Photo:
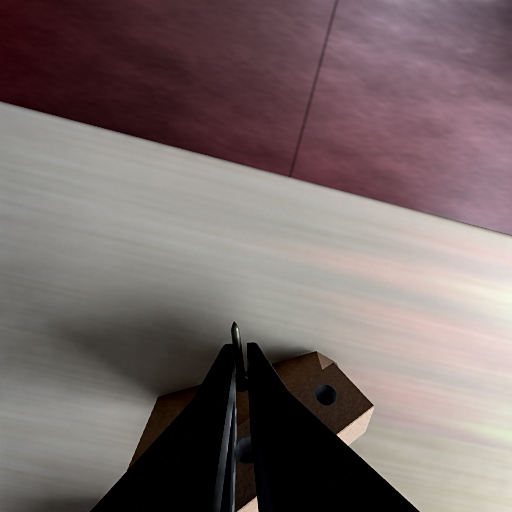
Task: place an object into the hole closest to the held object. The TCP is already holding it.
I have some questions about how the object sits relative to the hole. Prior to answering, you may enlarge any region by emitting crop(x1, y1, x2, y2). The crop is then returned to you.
crop(130, 272, 370, 512)
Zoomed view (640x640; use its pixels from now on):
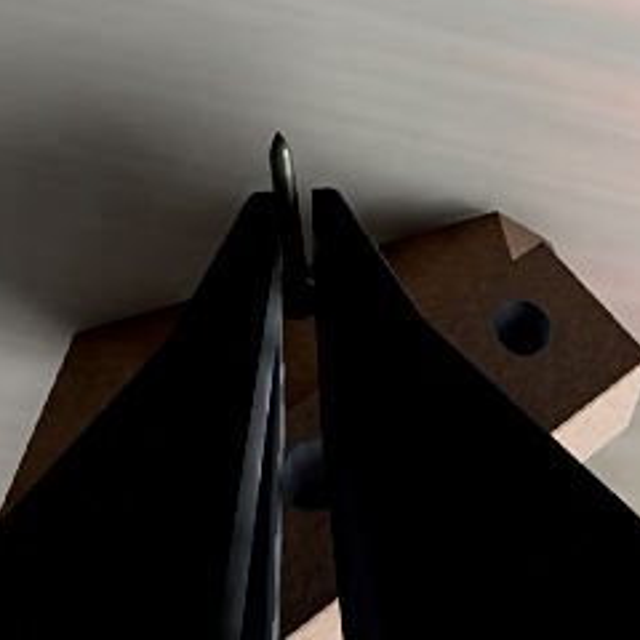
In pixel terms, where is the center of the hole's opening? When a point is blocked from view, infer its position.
[312, 474]
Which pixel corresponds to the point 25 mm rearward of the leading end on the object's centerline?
[278, 134]
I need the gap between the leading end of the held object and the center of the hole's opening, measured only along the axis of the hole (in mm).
32.2 mm
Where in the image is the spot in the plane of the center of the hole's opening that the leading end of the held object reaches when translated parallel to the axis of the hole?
[317, 412]
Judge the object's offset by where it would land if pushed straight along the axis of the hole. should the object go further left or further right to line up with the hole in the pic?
further left
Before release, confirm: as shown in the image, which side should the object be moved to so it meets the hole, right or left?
Left
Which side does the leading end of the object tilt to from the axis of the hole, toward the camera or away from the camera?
Toward
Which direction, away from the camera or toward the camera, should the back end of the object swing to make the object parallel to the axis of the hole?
Toward
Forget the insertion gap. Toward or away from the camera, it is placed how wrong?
Too far away from the camera
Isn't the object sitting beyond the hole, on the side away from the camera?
Yes
